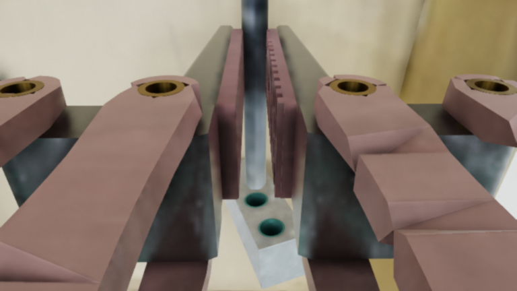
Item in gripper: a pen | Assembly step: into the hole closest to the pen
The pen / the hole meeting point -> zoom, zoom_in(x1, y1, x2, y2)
zoom_in(200, 110, 330, 240)
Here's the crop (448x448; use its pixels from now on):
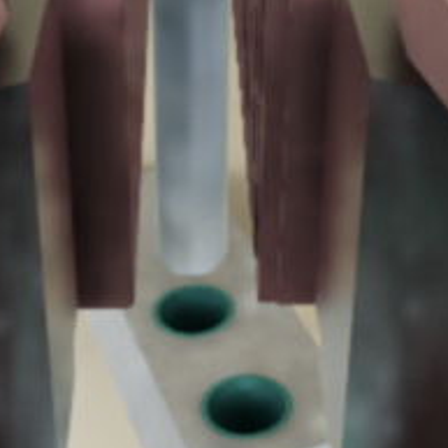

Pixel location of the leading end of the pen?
[192, 257]

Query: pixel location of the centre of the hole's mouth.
[193, 310]

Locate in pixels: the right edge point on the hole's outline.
[229, 307]

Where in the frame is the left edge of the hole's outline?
[157, 313]

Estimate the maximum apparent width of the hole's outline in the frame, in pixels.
71 px

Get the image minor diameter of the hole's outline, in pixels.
45 px

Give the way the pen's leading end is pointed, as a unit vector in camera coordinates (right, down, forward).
[0.00, 0.82, 0.57]

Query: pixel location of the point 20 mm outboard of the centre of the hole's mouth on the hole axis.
[181, 168]

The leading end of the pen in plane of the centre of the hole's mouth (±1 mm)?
No

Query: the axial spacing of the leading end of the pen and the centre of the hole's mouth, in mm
10.1 mm

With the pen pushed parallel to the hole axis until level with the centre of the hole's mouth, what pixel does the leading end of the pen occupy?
[198, 327]

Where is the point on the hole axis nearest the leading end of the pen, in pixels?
[187, 241]

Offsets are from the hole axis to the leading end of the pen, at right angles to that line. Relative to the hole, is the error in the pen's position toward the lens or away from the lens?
Toward the lens

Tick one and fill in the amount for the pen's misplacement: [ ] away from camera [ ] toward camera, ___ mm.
Toward camera, 3.2 mm

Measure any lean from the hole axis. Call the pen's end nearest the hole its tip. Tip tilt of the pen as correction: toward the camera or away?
As correction, the tip should be tilted 5° toward the camera.

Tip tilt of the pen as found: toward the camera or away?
As found, the tip is tilted 5° away from the camera.
